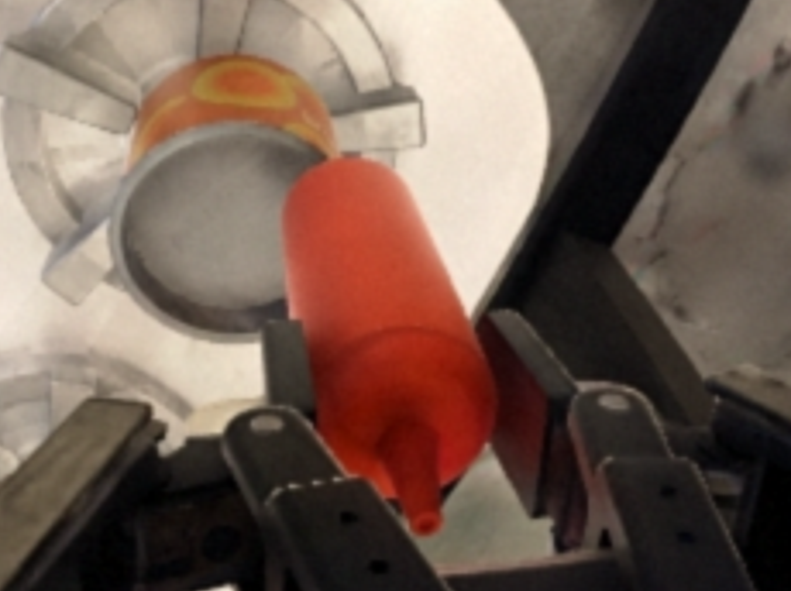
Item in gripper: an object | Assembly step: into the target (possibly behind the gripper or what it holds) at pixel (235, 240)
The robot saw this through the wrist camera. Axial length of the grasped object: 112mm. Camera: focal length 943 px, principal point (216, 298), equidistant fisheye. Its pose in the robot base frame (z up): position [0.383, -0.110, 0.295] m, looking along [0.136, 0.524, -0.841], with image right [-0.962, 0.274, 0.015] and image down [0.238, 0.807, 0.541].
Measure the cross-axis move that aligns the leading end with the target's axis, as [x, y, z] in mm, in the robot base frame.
[29.5, 1.4, 0.0]
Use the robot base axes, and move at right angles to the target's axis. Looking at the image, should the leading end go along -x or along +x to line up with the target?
+x
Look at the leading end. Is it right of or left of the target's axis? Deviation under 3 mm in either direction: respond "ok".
Right
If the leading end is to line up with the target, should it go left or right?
Left
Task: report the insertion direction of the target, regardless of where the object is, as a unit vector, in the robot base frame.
[0.00, 0.00, -1.00]
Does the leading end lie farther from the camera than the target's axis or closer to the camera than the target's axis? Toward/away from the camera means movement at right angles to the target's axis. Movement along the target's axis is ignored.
Closer
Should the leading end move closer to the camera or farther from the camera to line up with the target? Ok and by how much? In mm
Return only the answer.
Farther, 3.9 mm
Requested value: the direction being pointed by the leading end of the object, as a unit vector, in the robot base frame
[-0.01, 0.08, -1.00]
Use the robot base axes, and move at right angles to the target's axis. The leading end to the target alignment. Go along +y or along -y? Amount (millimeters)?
+y, 1.4 mm
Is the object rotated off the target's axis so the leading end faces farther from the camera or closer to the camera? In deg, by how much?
Farther, 4.5°
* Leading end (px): (348, 219)
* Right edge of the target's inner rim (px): (347, 220)
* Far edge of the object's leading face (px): (357, 278)
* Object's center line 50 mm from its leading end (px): (375, 318)
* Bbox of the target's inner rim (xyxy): [122, 135, 347, 333]
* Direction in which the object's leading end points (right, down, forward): [0.02, -0.48, 0.88]
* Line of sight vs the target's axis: 29.3°
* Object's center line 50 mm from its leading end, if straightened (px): (381, 333)
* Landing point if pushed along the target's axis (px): (345, 207)
